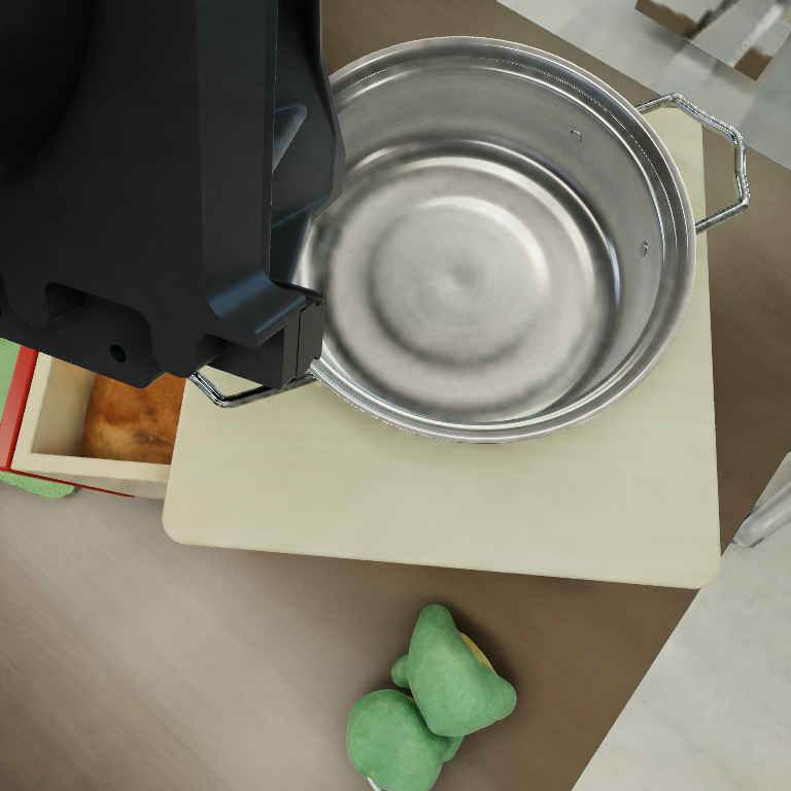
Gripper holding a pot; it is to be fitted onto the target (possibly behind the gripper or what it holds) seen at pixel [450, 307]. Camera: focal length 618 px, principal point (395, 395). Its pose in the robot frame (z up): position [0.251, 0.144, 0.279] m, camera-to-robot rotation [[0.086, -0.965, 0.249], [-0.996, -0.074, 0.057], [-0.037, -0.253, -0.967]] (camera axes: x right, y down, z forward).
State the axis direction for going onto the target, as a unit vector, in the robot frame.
[0.00, 0.00, -1.00]
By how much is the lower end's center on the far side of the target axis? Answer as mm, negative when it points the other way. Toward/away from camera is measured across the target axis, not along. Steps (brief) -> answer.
Lower end at (456, 280), target at (450, 307)
Gap along the axis ≈ 17.7 mm
Pushed straight on, it lands at (452, 306)
Its miss has a component of 1.6 px further from the camera
Scale that way ≈ 3.16 px/mm
Offset = 1.6 / 3.16 = 0.5 mm
Final answer: 0.5
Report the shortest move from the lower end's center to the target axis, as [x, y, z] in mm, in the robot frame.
[-0.5, 0.6, 0.0]
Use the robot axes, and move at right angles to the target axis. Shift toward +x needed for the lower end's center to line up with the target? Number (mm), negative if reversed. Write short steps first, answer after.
Move to the right ≈ -0.6 mm, along [-0.06, -1.00, 0.00]
Move further from the camera ≈ -0.5 mm, along [1.00, -0.06, 0.00]
x: -0.6 × -0.06 + -0.5 × 1.0 = -0.5 mm
Final answer: -0.5
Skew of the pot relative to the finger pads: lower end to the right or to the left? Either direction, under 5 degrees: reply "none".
Left
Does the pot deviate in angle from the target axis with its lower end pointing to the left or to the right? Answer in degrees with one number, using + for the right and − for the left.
-5
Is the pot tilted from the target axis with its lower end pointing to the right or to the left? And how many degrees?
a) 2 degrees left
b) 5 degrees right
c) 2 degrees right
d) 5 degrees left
d
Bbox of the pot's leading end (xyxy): [298, 144, 611, 435]
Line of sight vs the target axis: 23 degrees
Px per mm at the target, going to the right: 3.4
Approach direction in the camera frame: [0.04, 0.25, 0.97]
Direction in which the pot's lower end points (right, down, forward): [-0.04, 0.25, 0.97]
